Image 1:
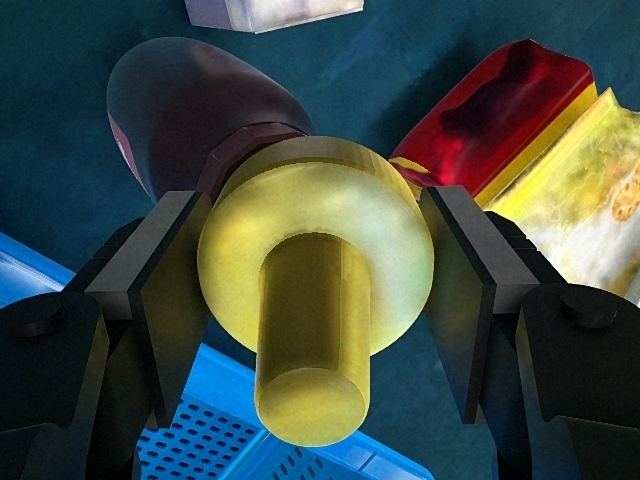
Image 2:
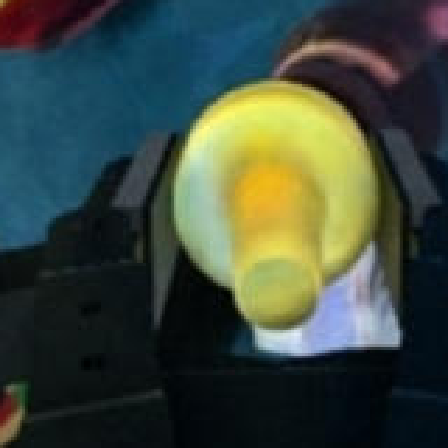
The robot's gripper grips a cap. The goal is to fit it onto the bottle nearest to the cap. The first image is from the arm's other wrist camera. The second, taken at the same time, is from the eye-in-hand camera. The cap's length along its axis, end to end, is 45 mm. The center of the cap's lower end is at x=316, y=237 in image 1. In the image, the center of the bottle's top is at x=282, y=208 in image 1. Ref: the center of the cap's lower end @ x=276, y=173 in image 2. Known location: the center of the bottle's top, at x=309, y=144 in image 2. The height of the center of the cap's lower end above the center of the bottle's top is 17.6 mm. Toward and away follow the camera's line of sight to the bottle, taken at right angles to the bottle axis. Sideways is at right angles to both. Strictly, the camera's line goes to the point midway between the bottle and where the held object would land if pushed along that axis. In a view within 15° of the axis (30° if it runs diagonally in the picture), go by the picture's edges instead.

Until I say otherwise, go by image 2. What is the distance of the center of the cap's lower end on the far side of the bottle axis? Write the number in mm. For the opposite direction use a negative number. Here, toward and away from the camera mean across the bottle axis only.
0.3
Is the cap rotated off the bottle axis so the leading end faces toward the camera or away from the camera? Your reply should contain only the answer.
away
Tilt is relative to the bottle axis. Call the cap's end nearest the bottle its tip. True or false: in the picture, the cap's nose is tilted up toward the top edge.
True
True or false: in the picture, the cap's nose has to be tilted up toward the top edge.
False
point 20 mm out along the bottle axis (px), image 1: x=320, y=243
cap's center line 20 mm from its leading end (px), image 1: x=315, y=293
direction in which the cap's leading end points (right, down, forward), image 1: [0.01, -0.44, 0.90]
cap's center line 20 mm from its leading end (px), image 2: x=276, y=218
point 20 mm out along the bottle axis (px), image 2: x=272, y=177
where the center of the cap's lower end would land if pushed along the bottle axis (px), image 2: x=308, y=144
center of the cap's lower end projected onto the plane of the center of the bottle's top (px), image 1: x=283, y=208
